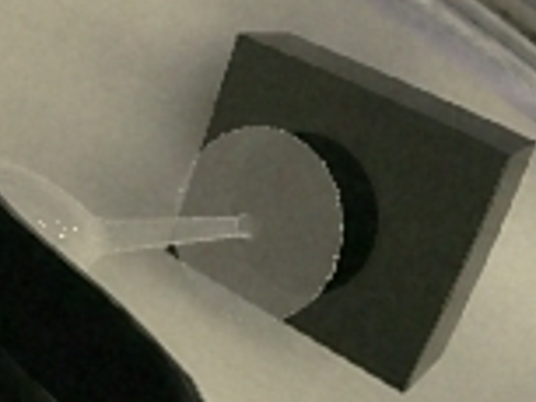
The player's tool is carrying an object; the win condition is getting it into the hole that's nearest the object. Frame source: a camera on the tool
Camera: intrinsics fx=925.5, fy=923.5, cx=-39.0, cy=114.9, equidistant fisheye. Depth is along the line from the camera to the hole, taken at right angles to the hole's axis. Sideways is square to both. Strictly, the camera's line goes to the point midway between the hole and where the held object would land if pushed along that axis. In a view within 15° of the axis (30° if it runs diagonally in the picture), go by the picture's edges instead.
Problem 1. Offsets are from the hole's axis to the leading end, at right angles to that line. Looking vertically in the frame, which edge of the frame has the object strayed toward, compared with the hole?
The top edge
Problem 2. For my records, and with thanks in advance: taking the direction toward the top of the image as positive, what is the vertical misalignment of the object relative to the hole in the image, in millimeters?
+2.0 mm
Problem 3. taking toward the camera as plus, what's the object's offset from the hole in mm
+12.5 mm
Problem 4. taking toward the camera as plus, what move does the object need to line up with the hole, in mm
-12.5 mm
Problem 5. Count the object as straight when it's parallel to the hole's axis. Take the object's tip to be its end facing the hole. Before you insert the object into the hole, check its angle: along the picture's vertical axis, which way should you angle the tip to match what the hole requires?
Up
